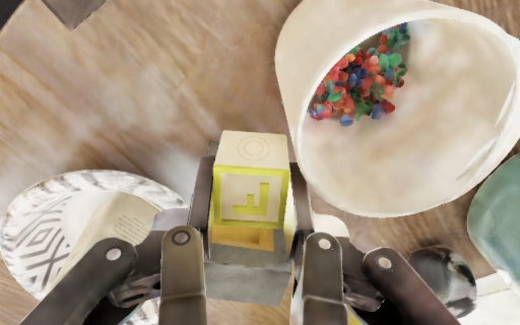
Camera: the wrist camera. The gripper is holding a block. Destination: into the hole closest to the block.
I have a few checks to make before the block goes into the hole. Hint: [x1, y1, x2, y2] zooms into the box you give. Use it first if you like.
[90, 90, 320, 320]
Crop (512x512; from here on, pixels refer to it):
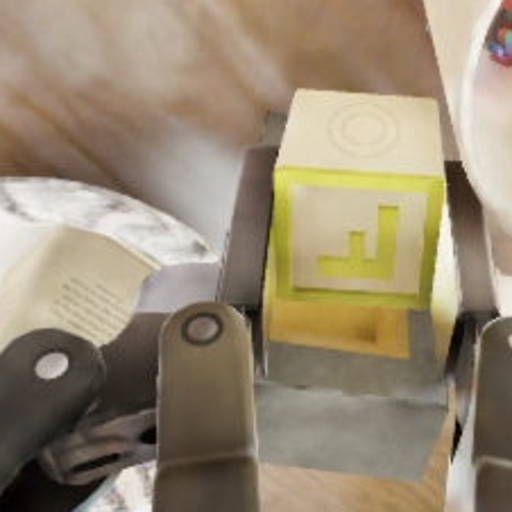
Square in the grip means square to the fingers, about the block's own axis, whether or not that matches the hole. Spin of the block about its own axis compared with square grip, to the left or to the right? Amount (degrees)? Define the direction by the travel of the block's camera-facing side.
Left, 3.5°
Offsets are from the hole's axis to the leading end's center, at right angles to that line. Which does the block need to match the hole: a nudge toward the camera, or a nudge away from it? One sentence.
It needs a nudge away from the camera.
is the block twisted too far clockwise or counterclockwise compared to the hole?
clockwise
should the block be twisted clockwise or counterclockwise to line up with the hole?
counterclockwise
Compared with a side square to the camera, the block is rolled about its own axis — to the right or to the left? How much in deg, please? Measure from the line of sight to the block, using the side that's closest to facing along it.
Left, 0.1°
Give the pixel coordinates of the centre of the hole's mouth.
[329, 285]
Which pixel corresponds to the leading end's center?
[357, 253]
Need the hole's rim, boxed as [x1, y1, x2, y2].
[255, 231, 395, 346]
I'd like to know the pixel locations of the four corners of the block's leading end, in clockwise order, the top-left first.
[295, 204], [425, 213], [430, 311], [275, 301]
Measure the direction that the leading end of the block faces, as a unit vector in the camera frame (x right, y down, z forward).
[-0.07, 0.85, 0.52]
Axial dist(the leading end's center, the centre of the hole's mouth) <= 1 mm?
No
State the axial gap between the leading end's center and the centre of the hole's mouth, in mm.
19.3 mm
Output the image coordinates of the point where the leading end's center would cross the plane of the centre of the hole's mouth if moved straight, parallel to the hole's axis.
[339, 321]
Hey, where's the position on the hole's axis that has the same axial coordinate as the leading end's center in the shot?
[345, 218]
